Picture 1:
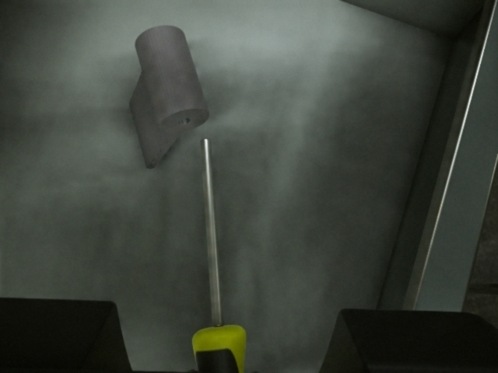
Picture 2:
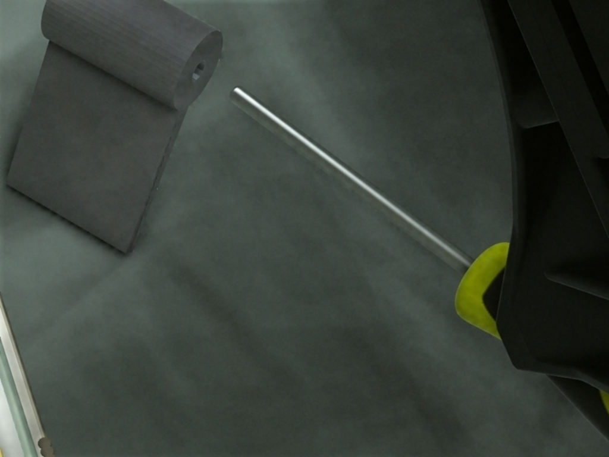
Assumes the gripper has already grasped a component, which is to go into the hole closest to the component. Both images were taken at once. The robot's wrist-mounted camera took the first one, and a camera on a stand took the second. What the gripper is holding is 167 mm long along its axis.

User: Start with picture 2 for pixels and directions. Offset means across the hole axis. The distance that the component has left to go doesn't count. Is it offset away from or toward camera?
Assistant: Away
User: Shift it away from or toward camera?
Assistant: Toward
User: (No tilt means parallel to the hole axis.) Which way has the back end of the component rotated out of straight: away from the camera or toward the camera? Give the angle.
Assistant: Toward the camera, 10.2°
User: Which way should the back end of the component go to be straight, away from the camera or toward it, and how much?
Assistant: Away from the camera, 10.2 degrees.
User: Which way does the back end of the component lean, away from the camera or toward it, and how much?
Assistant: Toward the camera, 10.2 degrees.
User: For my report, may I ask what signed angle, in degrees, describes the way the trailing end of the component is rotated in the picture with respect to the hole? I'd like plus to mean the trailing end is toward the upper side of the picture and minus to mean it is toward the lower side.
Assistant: -7.0°
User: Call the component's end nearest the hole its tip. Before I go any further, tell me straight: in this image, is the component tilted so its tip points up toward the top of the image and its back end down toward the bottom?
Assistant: Yes
